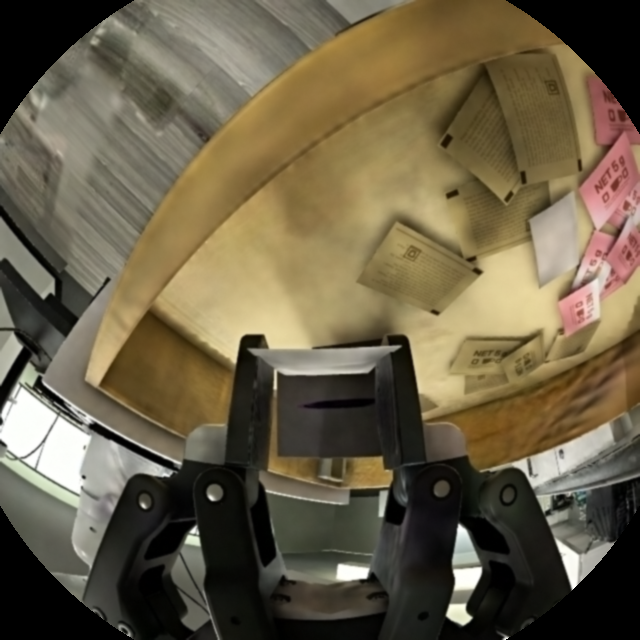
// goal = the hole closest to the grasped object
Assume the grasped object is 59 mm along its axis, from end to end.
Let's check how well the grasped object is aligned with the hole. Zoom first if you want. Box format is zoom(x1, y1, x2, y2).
zoom(190, 230, 490, 530)
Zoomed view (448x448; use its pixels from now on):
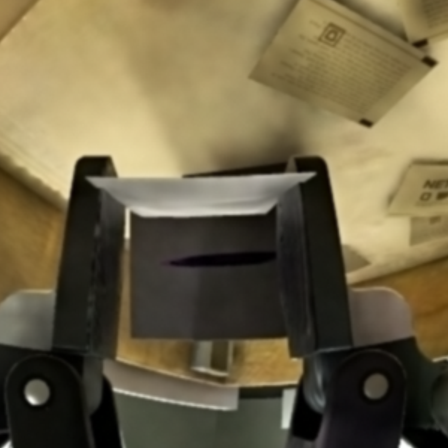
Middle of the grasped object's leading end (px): (205, 215)
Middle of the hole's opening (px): (225, 259)
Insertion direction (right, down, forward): [0.32, 0.37, 0.87]
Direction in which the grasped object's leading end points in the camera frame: [0.05, 0.31, 0.95]
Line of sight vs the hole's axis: 14.6°
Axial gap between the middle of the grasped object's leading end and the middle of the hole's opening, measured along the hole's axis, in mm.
Unclear from nearly end-on: about 0 to 12 mm. A look from the side would help.
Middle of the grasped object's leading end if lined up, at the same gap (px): (217, 257)
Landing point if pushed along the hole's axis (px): (214, 220)
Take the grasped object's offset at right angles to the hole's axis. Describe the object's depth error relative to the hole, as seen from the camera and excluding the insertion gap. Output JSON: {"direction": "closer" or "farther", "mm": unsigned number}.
{"direction": "farther", "mm": 9.1}
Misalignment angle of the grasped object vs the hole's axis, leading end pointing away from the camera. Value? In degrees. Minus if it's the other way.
+16.2
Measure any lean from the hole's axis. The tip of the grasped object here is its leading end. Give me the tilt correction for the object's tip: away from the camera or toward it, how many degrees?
Toward the camera, 16.2°
